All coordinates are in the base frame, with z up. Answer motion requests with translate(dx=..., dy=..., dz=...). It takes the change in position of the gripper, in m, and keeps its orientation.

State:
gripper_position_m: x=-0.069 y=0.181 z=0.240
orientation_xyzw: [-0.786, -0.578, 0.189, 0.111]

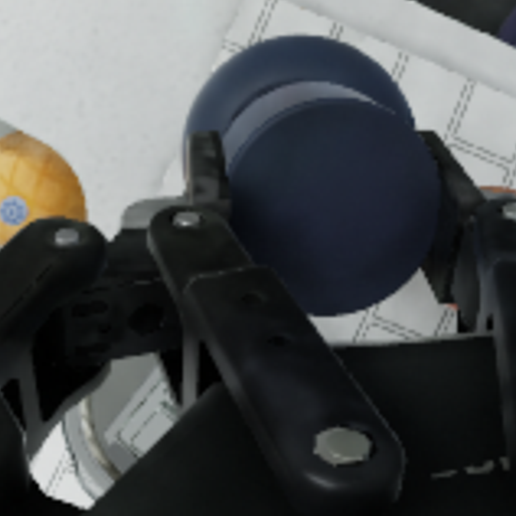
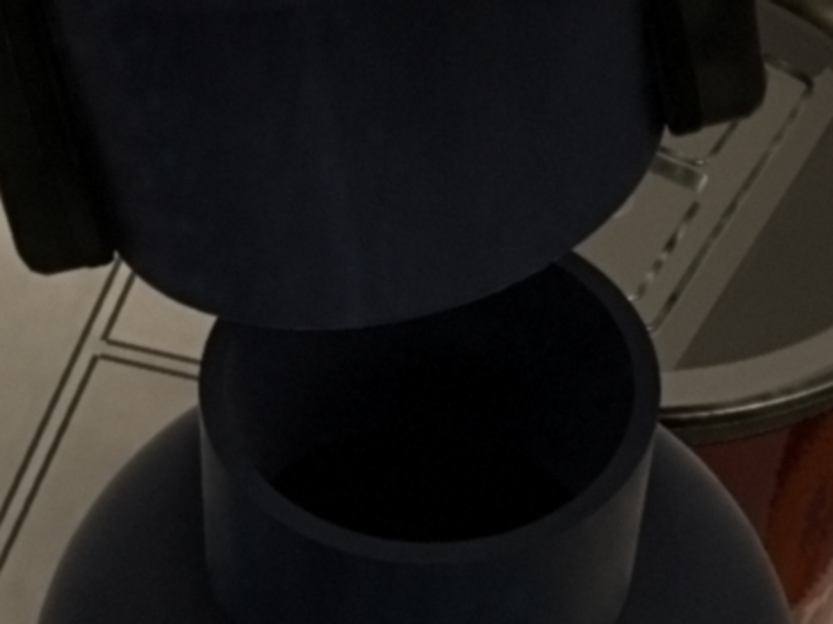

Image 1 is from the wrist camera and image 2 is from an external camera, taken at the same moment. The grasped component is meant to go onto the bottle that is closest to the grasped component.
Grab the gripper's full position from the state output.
x=-0.069 y=0.181 z=0.240

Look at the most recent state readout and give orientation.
[-0.786, -0.578, 0.189, 0.111]

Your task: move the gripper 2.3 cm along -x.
translate(dx=-0.023, dy=0.000, dz=0.000)
